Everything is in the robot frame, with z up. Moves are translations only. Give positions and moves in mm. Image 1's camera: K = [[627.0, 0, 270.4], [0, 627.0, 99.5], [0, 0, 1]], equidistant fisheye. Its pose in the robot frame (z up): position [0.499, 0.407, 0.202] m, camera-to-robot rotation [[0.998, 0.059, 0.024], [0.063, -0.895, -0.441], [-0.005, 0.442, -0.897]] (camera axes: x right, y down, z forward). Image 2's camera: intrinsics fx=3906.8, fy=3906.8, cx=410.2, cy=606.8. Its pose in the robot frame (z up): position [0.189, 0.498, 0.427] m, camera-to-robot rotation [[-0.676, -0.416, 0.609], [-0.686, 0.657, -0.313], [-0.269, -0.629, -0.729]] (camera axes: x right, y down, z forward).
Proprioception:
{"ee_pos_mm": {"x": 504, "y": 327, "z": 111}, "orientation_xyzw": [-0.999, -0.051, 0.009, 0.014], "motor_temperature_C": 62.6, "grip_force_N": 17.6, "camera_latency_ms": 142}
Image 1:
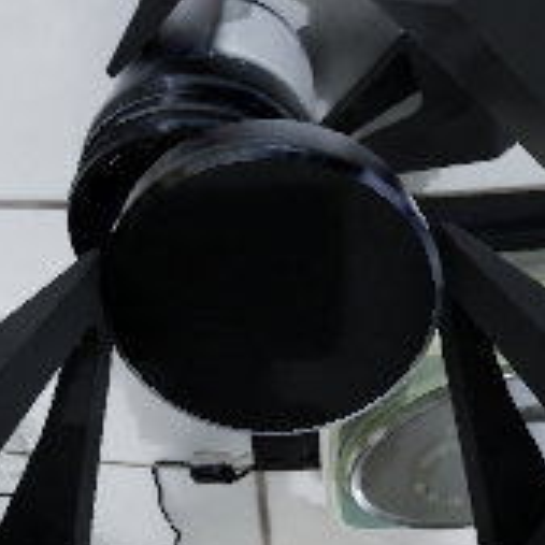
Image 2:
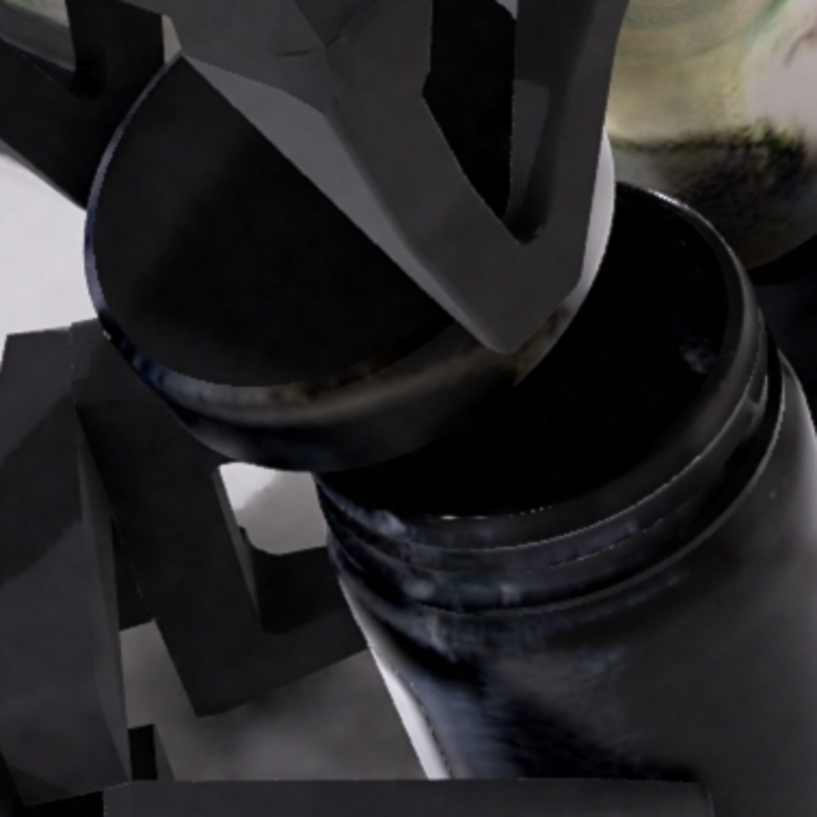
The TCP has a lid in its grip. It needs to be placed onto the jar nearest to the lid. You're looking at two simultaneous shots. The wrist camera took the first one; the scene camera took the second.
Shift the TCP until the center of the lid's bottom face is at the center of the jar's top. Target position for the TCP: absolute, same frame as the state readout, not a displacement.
{"x": 486, "y": 323, "z": 100}
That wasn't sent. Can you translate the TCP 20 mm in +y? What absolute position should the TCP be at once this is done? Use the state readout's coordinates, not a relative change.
{"x": 504, "y": 347, "z": 111}
